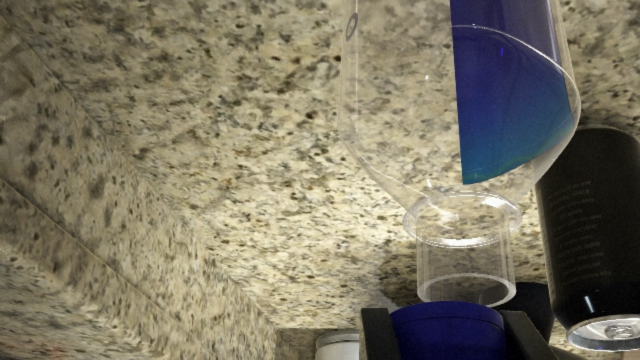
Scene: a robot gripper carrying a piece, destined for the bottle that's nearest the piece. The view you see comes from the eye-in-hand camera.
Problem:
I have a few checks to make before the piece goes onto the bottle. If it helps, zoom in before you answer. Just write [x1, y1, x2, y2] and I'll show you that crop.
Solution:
[300, 70, 590, 360]
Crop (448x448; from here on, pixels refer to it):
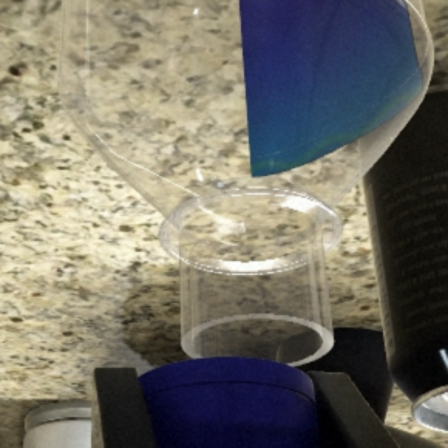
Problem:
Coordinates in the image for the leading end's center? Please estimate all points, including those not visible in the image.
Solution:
(219, 389)
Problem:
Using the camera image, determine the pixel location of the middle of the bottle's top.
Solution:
(256, 344)
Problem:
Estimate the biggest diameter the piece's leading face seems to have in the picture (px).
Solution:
185 px
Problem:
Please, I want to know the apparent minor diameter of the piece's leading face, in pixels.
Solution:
63 px
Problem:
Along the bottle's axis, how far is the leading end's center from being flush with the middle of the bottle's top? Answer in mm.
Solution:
8 mm
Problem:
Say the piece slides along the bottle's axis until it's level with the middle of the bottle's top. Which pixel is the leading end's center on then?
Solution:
(217, 341)
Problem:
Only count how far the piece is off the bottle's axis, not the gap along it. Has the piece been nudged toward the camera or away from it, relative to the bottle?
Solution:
Toward it
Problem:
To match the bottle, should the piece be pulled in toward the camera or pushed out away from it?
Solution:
Pushed out
